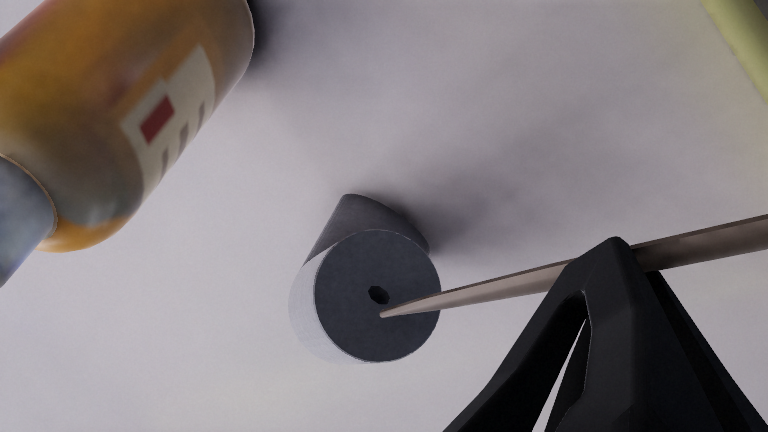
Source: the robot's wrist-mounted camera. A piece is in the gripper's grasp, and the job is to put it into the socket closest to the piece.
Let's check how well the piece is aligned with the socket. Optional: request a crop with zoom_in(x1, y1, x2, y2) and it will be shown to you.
zoom_in(330, 260, 430, 360)
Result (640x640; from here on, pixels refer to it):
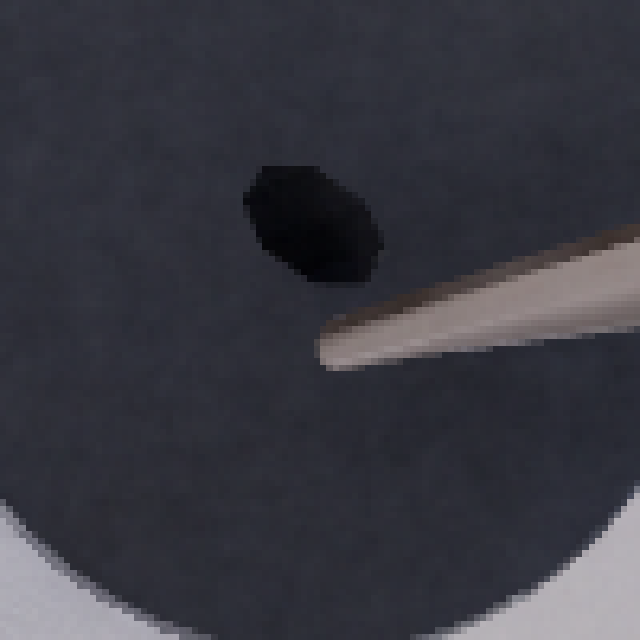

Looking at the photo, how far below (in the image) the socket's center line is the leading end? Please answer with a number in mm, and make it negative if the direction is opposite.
6

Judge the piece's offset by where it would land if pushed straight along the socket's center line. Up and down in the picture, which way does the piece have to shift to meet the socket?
Up

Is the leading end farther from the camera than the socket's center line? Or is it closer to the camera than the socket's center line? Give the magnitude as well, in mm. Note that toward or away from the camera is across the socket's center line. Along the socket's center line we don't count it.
Closer, 5 mm

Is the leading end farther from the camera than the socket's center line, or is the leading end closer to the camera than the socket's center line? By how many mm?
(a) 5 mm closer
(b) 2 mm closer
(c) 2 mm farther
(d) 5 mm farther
a

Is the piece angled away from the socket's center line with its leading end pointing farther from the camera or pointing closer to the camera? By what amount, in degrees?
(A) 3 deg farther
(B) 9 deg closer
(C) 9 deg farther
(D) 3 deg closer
B

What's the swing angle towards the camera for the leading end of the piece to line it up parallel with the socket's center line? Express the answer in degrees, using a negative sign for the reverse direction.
-9
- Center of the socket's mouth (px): (314, 225)
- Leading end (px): (340, 341)
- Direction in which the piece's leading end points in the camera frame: [-0.41, 0.18, 0.89]
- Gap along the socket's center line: 14 mm
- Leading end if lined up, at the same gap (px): (392, 200)
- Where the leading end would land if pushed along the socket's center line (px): (264, 360)
